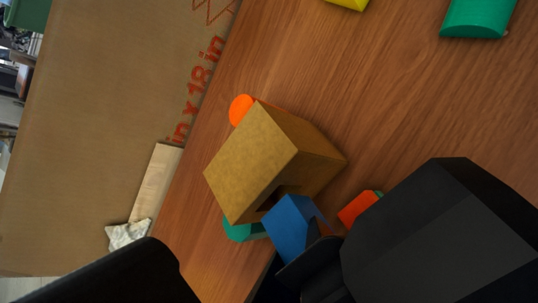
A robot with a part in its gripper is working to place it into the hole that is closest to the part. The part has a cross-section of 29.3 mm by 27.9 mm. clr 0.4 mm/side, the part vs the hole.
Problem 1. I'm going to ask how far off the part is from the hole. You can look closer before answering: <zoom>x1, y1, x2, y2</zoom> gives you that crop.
<zoom>210, 150, 310, 250</zoom>
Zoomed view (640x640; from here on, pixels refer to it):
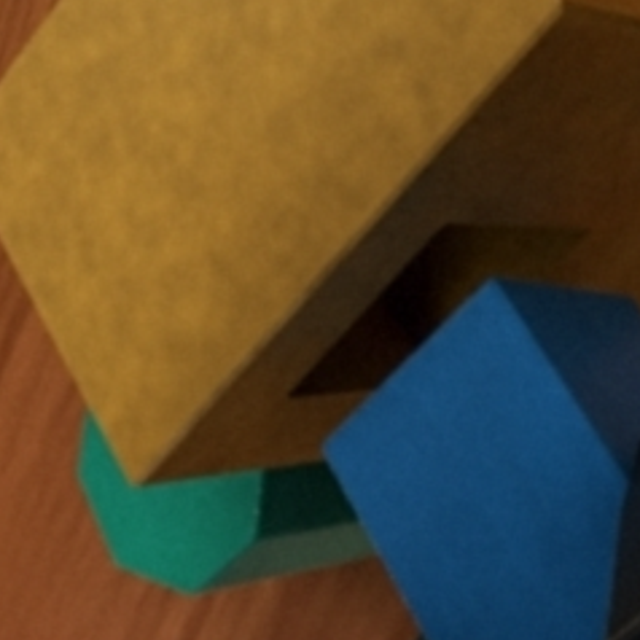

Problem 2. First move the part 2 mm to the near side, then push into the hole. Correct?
No. That move goes the wrong way. Tilt the part's tail end 2.9° to the far side, pivoting on its leading end. Roll it 3.3° counterclockwise, as seen from its tail end. Move the part 2 mm to the far side. Then push it straight in.

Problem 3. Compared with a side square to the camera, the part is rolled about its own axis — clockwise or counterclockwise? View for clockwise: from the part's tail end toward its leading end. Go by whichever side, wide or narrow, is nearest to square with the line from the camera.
Counterclockwise

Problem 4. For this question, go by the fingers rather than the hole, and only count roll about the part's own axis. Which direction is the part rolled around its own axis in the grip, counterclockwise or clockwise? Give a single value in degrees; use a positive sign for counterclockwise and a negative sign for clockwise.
-1.4
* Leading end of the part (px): (479, 366)
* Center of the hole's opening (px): (443, 310)
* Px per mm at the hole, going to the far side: 3.2
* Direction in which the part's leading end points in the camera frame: [-0.47, -0.68, 0.55]
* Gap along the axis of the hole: 9 mm
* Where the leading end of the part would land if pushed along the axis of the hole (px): (438, 305)
